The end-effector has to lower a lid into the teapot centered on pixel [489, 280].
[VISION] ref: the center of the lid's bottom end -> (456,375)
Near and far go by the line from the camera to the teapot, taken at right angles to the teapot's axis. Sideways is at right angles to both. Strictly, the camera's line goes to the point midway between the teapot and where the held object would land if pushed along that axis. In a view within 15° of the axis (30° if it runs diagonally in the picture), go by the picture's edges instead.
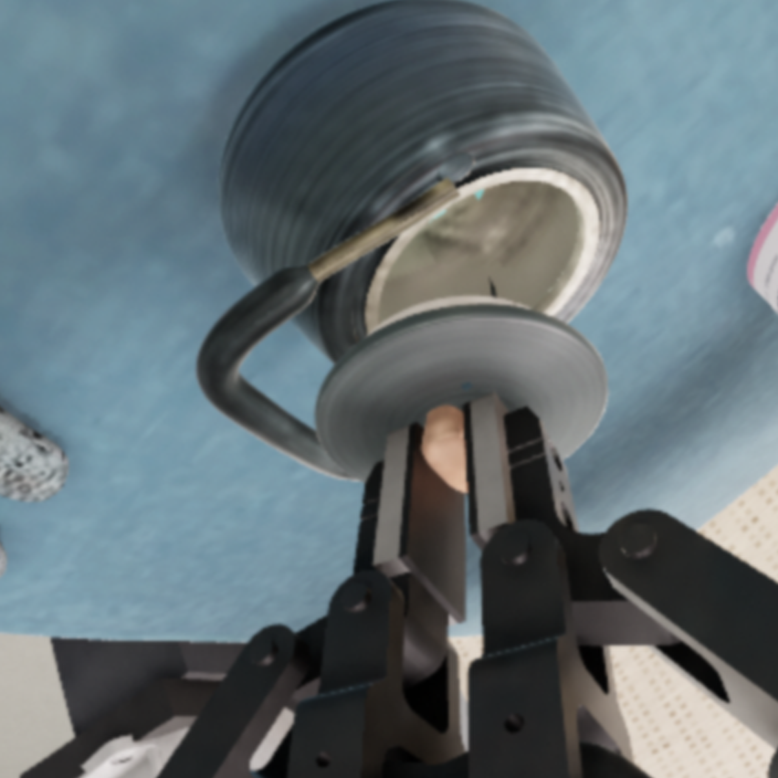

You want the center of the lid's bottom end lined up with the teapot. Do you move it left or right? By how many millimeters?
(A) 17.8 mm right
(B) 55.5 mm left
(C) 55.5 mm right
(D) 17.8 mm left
A

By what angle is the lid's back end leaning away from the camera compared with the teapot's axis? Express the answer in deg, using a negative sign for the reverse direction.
-11

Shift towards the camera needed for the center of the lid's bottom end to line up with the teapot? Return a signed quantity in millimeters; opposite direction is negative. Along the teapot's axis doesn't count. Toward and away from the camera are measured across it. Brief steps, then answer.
Leading end at (456,375), teapot at (489,280)
Gap along the axis ≈ 13.8 mm
Pushed straight in, it lands at (429,332)
Its miss has a component of 8.9 px away from the camera
Scale that way ≈ 2.66 px/mm
Offset = 8.9 / 2.66 = 3.3 mm
Answer: +3.3

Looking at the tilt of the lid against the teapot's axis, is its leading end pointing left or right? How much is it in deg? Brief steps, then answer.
Leading end at (456,375)
10 mm back along its center line: (463,411)
If it were straight, that would be at (478,409)
The difference has a component of 13.4 px left
At about 4.77 px/mm, that's 13.4 / 4.77 = 2.8 mm
Its back end leans asin(2.8 / 10) = 16° that way, so its leading end points right
Answer: 16° right
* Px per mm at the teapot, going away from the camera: 2.7
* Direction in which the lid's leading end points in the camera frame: [-0.14, -0.77, 0.62]
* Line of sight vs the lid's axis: 50°
